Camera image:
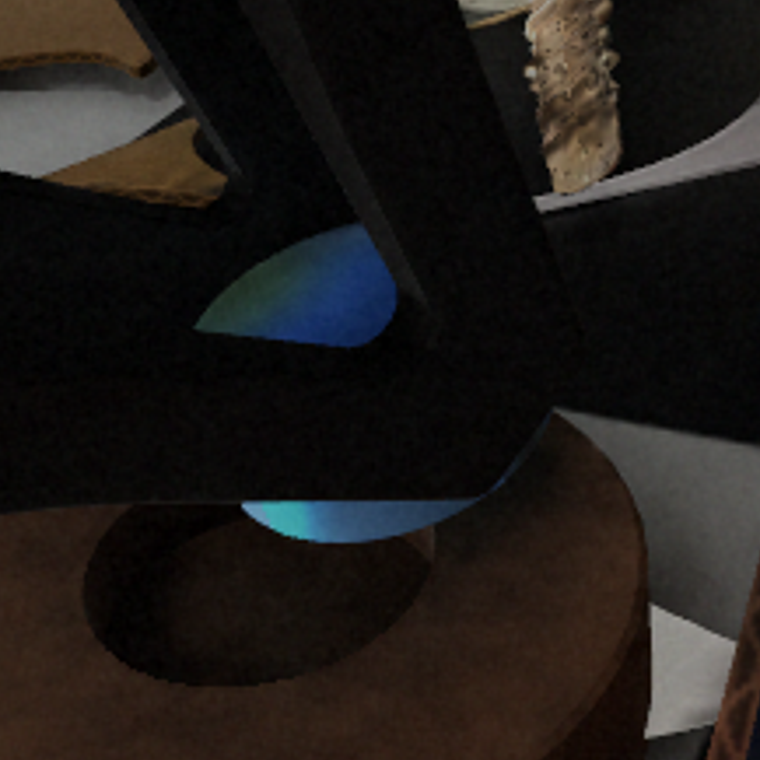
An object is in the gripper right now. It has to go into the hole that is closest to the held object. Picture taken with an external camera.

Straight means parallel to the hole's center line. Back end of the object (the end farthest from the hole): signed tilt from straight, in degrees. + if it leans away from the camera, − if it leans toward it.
-3°
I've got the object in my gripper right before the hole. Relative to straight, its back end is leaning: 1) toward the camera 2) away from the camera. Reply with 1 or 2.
1
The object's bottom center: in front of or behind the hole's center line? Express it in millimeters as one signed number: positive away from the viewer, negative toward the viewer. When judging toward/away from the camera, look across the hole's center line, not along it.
+8
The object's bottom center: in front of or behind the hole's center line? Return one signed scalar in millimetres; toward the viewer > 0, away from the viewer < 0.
-8
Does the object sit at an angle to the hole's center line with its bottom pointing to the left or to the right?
Right
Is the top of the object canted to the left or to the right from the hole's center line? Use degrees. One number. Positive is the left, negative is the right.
+9
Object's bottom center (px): (386, 423)
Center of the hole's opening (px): (256, 556)
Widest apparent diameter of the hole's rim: 359 px
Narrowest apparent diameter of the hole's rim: 227 px
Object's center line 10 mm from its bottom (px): (351, 331)
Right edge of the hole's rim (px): (432, 521)
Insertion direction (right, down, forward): [0.19, 0.82, 0.54]
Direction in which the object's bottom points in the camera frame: [0.34, 0.76, 0.56]
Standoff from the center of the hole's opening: 5 mm
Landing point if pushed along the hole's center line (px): (393, 466)
